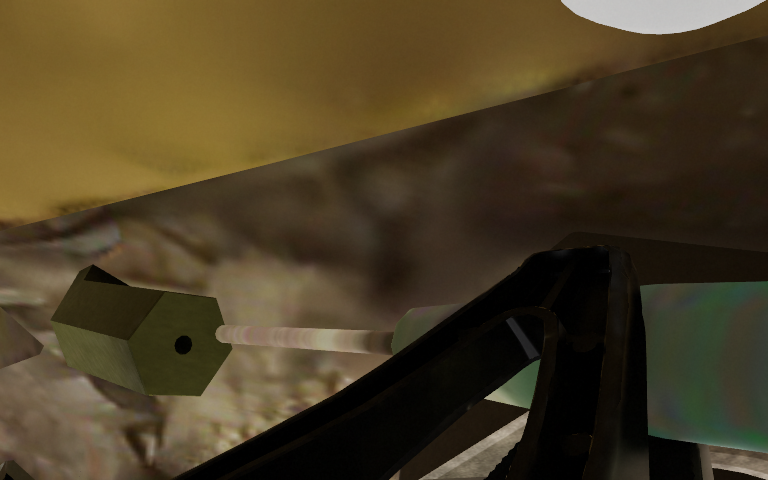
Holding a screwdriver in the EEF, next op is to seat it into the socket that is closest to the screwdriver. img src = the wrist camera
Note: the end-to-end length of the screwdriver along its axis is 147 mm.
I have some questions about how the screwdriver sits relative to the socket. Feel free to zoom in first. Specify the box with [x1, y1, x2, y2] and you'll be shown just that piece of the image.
[110, 220, 350, 460]
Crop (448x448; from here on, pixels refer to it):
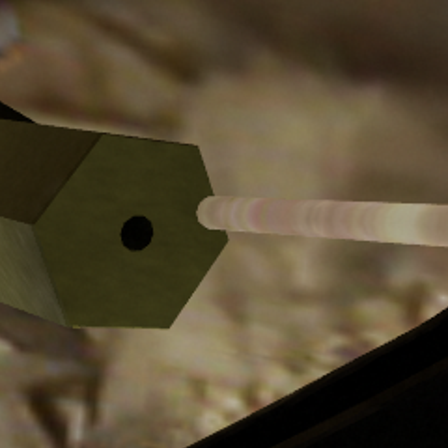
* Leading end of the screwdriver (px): [205, 212]
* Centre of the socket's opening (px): [137, 233]
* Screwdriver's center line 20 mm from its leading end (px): [299, 217]
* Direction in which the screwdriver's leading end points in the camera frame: [-0.68, 0.07, 0.73]
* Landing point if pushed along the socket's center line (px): [115, 194]

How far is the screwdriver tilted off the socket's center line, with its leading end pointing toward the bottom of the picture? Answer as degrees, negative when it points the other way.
4

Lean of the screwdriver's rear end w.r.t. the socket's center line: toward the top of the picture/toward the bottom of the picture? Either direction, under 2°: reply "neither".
Up

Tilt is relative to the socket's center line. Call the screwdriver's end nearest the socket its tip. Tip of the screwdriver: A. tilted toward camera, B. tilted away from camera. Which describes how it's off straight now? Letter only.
B

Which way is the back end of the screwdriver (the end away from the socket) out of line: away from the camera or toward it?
Toward it

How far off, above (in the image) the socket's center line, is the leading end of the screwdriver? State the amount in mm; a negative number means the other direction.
4.4

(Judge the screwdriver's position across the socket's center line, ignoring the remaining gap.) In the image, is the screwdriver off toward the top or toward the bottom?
Top

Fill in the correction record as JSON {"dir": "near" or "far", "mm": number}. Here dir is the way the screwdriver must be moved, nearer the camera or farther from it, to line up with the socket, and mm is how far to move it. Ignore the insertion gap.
{"dir": "far", "mm": 4.5}
